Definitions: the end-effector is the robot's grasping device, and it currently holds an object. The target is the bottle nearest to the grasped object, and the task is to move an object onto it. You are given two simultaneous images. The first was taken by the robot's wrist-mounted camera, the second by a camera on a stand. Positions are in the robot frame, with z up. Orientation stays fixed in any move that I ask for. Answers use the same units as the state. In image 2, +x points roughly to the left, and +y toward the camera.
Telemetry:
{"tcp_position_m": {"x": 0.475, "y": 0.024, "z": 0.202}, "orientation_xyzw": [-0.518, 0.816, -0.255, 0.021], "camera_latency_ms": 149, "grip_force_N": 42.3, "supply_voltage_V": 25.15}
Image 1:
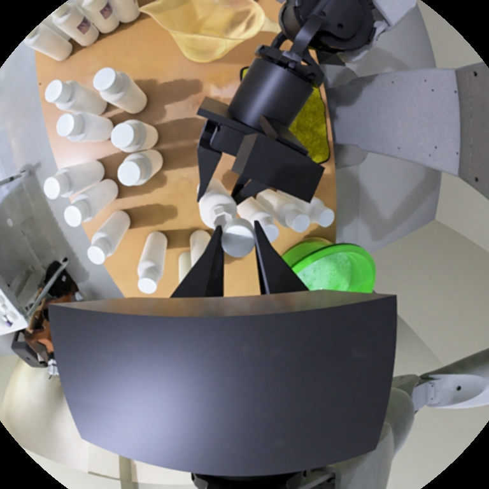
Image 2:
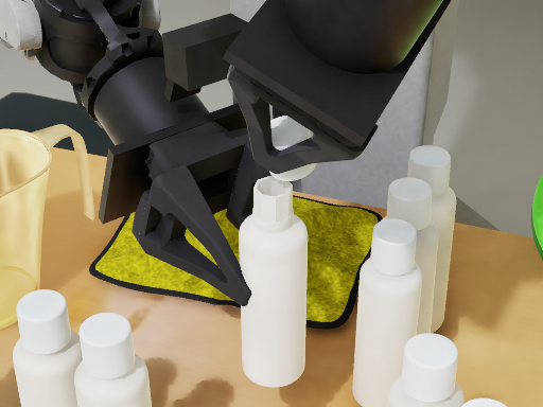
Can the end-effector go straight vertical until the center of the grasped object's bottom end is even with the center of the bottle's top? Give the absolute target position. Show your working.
Now at {"x": 0.475, "y": 0.024, "z": 0.202}
Move by {"x": 0.000, "y": 0.000, "z": -0.009}
x: 0.475 + 0.000 = 0.475
y: 0.024 + 0.000 = 0.024
z: 0.202 - 0.009 = 0.193
=> {"x": 0.475, "y": 0.024, "z": 0.193}
